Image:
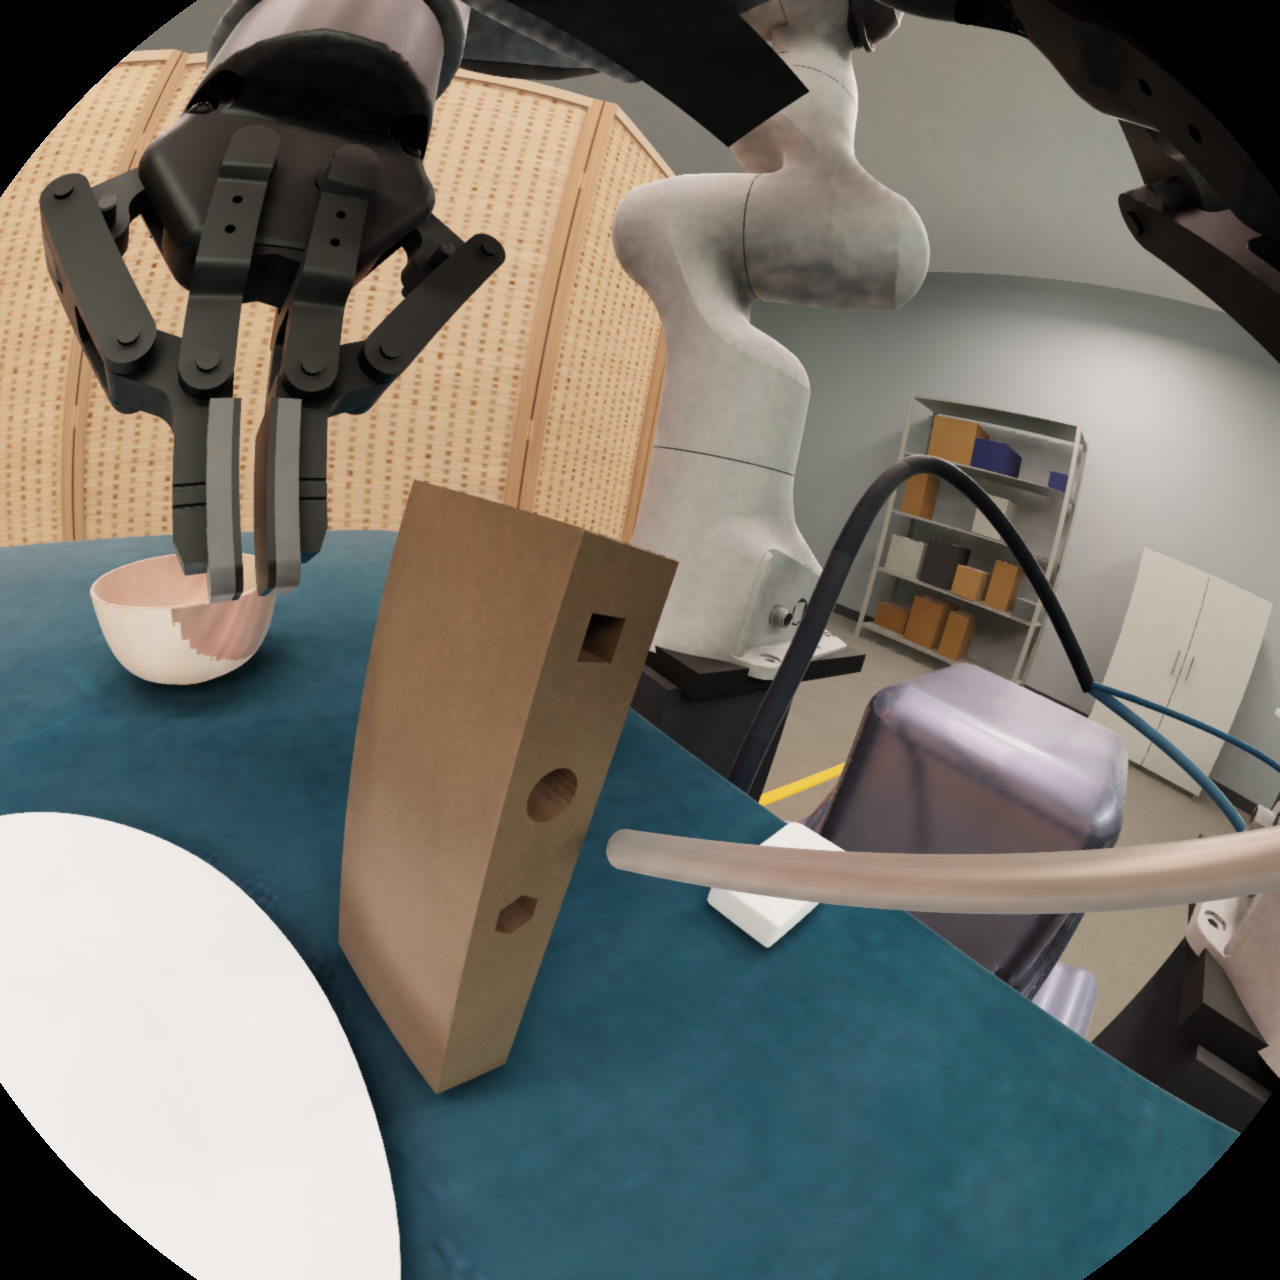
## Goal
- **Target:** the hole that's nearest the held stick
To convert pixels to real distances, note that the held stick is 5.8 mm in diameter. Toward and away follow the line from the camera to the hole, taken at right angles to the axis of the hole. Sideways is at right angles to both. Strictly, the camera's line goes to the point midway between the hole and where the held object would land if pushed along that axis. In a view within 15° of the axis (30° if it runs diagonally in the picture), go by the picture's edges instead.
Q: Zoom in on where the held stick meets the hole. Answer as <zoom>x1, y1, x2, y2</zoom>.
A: <zoom>500, 740, 810, 1050</zoom>
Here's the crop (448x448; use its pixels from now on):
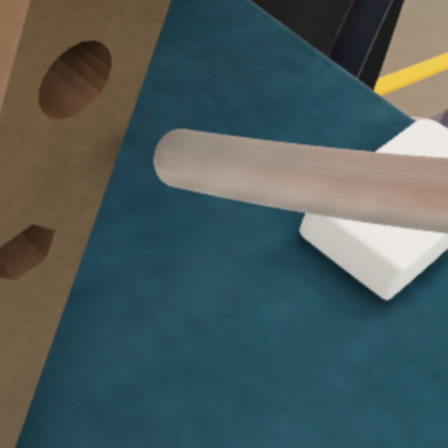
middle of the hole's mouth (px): (76, 80)
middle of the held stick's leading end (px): (172, 156)
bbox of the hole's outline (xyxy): [38, 40, 111, 119]
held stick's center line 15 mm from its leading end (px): (292, 176)
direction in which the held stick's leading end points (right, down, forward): [-0.71, 0.15, 0.69]
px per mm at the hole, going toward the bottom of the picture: 9.4
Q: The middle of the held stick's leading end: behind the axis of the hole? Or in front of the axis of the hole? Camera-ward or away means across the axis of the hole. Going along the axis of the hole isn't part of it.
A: behind
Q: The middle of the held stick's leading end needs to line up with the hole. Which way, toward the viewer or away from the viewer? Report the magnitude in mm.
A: toward, 2 mm
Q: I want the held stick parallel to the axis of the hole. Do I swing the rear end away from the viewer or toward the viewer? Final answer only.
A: away
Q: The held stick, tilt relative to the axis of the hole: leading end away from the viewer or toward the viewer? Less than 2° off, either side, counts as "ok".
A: away
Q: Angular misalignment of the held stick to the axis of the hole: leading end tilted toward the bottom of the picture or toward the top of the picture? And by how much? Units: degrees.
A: down, 19°
